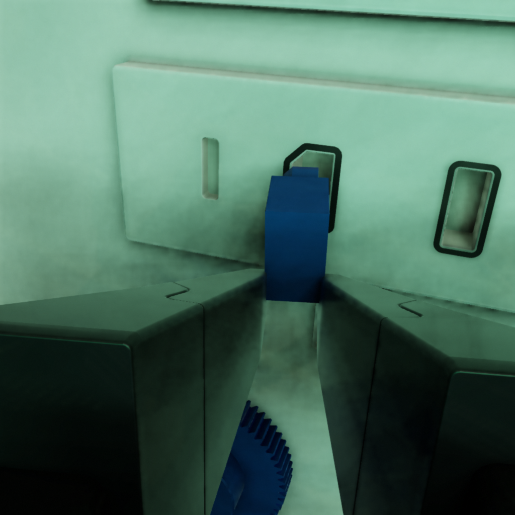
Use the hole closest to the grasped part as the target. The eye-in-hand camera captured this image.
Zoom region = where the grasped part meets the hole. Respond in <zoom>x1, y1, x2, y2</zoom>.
<zoom>170, 110, 360, 300</zoom>
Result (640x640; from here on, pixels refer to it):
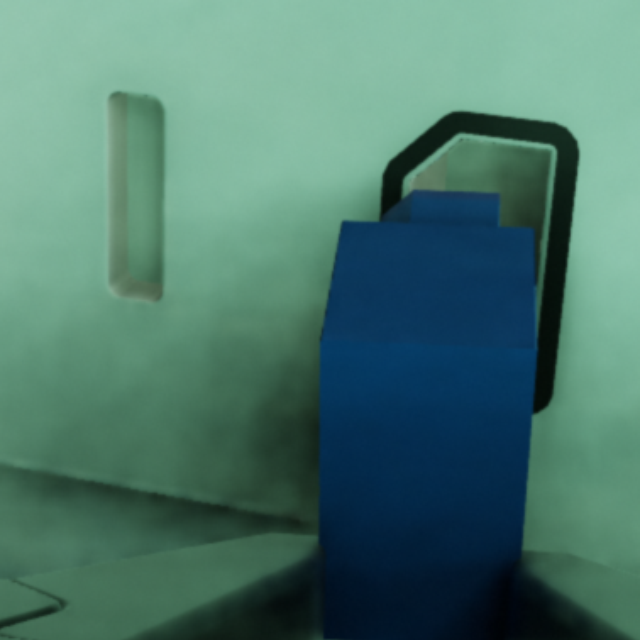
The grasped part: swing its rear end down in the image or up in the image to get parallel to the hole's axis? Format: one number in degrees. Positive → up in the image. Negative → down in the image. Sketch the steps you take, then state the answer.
Leading end at [436, 300]
20 mm back along its center line: [425, 447]
If it were straight, that would be at [355, 411]
The difference has a component of 31.5 px down in the image
At about 14.79 px/mm, that's 31.5 / 14.79 = 2.1 mm
Its rear end leans asin(2.1 / 20) = 6° that way, so its leading end points up in the image
Answer: 6
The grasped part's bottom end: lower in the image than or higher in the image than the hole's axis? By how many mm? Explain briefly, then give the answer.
Leading end at [436, 300], hole at [470, 264]
Gap along the axis ≈ 8.5 mm
Pushed straight in, it lands at [464, 261]
Its miss has a component of 2.8 px up in the image
Scale that way ≈ 12.78 px/mm
Offset = 2.8 / 12.78 = 0.2 mm
Answer: 0.2 mm higher
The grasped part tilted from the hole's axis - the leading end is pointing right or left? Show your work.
Leading end at [436, 300]
20 mm back along its center line: [425, 447]
If it were straight, that would be at [355, 411]
The difference has a component of 68.7 px right
At about 15.85 px/mm, that's 68.7 / 15.85 = 4.3 mm
Its rear end leans asin(4.3 / 20) = 12° that way, so its leading end points left
Answer: left
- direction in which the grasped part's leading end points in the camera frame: [0.10, -0.54, 0.83]
